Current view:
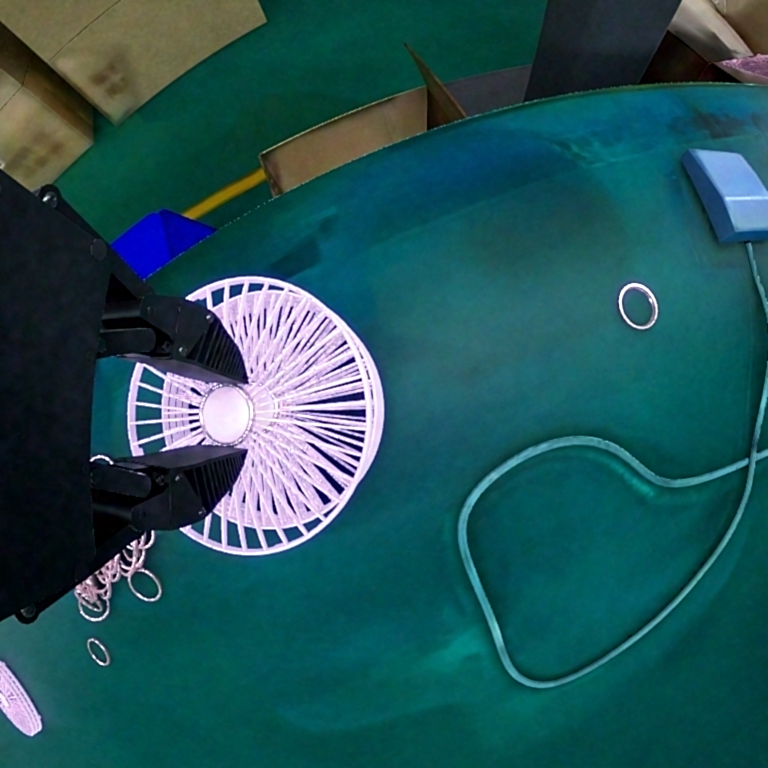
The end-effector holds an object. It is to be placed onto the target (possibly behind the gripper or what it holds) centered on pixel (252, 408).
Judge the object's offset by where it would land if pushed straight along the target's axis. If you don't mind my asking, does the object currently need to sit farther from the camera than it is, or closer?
farther

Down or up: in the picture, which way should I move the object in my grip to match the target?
up
